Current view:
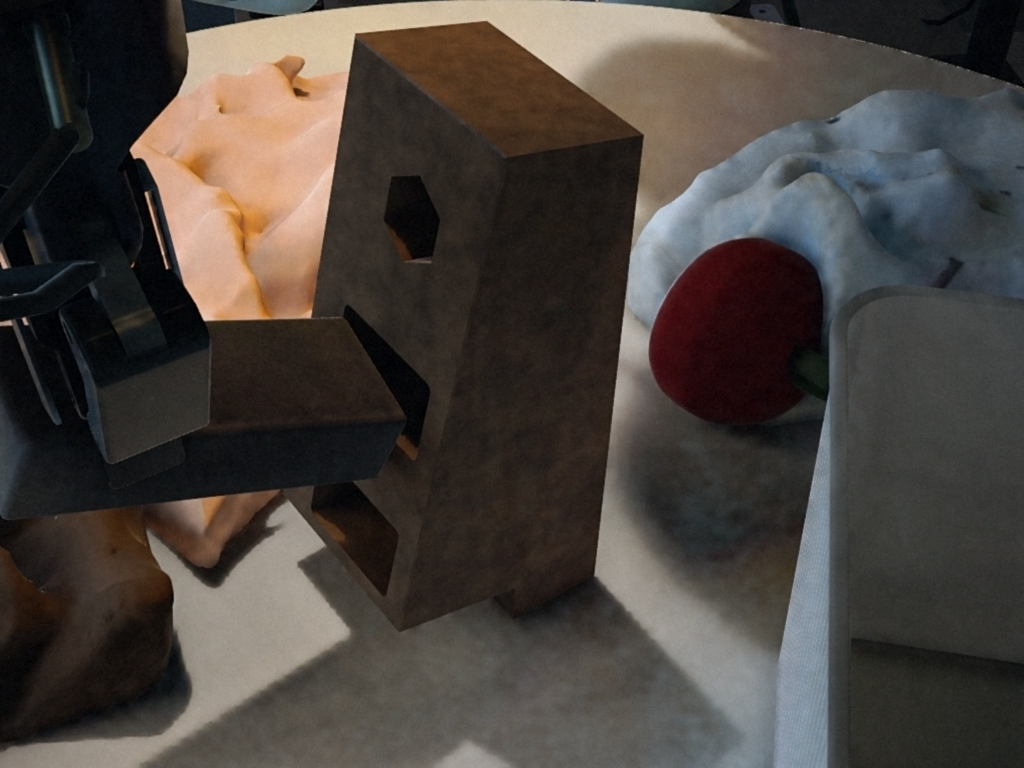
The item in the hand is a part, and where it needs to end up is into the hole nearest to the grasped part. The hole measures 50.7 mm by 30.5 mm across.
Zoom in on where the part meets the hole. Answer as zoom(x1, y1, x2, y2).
zoom(0, 70, 630, 700)
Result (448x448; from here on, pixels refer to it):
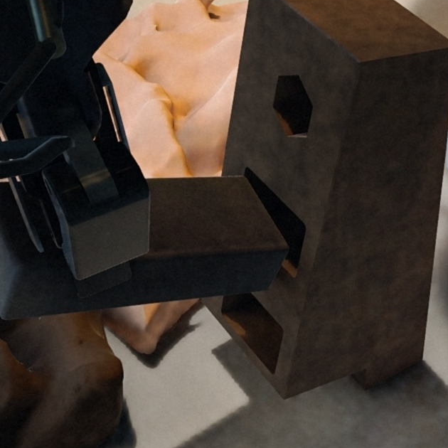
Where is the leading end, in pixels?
[257, 232]
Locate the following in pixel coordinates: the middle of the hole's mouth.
[270, 221]
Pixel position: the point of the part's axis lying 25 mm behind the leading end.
[211, 235]
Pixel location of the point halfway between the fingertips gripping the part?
[82, 242]
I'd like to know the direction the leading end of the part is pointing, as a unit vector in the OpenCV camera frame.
[0.77, -0.05, 0.64]
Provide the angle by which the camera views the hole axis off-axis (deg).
59
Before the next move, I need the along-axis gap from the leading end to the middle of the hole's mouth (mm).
4.0
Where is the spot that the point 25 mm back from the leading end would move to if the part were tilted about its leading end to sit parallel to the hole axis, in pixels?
[211, 245]
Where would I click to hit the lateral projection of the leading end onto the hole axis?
[262, 223]
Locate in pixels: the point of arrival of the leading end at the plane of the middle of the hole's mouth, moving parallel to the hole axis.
[264, 230]
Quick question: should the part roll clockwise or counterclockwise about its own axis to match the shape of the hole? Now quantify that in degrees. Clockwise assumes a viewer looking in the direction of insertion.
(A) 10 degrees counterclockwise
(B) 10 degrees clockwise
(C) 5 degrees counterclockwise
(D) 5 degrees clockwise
A
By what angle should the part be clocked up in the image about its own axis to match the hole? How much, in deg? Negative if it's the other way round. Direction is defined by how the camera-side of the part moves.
10
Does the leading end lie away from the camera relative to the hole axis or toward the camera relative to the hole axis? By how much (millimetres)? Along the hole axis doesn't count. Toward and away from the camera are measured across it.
6.8 mm away
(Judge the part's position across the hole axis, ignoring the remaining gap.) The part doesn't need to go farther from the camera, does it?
No, it doesn't.
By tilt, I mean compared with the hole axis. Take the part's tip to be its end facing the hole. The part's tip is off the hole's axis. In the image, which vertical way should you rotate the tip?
Up
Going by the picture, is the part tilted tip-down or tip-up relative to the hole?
tip-down
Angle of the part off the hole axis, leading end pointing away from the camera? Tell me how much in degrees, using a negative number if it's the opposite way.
4
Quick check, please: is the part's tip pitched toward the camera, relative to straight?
No
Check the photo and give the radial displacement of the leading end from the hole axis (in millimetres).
7.7
